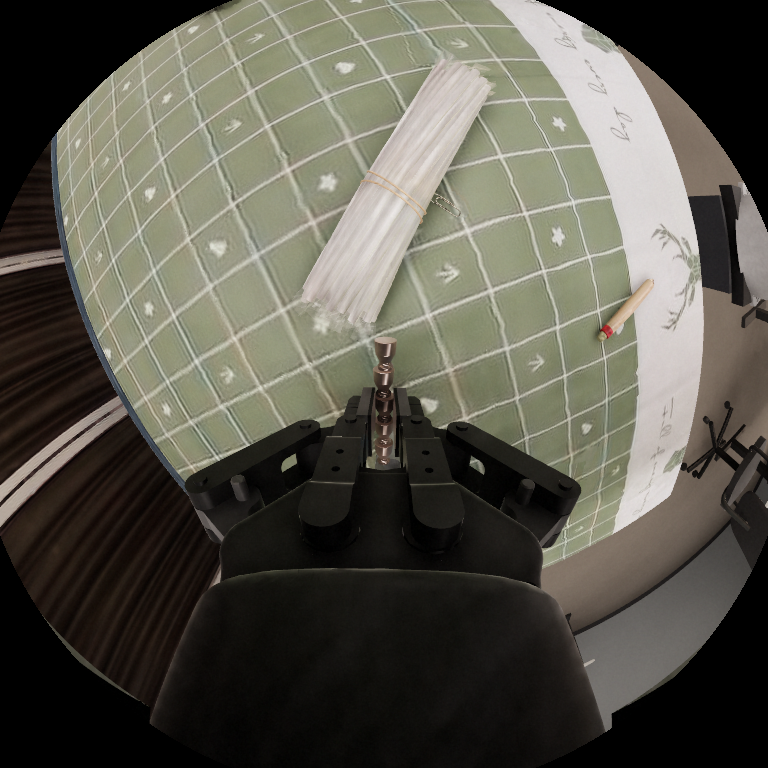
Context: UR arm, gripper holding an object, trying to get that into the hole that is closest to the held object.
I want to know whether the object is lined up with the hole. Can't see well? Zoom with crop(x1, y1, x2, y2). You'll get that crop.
crop(320, 410, 420, 510)
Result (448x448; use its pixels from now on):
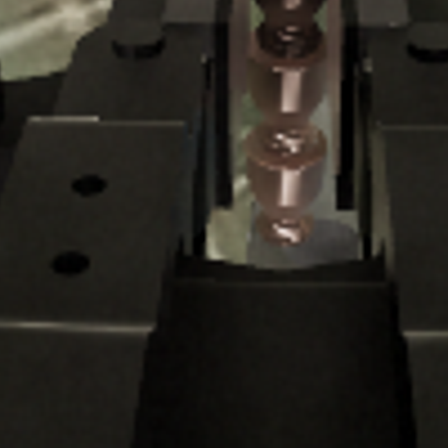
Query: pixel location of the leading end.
(285, 230)
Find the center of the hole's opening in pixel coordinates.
(322, 244)
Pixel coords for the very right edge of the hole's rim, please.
(364, 248)
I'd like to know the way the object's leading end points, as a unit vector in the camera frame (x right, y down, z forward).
[-0.01, 0.90, 0.43]
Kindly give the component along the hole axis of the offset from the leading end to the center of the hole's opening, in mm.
3.7
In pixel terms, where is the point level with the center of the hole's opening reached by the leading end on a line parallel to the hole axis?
(282, 249)
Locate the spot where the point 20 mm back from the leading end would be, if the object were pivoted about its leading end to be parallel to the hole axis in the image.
(298, 114)
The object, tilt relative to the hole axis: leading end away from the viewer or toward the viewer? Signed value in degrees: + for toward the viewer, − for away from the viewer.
-2.7
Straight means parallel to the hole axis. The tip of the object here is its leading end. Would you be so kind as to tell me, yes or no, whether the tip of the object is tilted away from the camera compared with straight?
Yes
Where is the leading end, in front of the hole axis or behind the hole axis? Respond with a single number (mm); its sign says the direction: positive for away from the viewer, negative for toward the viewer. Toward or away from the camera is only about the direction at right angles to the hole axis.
-2.4
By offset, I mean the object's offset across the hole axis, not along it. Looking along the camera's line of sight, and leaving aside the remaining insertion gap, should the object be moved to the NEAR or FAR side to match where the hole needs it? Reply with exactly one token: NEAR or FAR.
FAR
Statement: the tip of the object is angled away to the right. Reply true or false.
true
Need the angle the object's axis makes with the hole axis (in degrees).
5.2
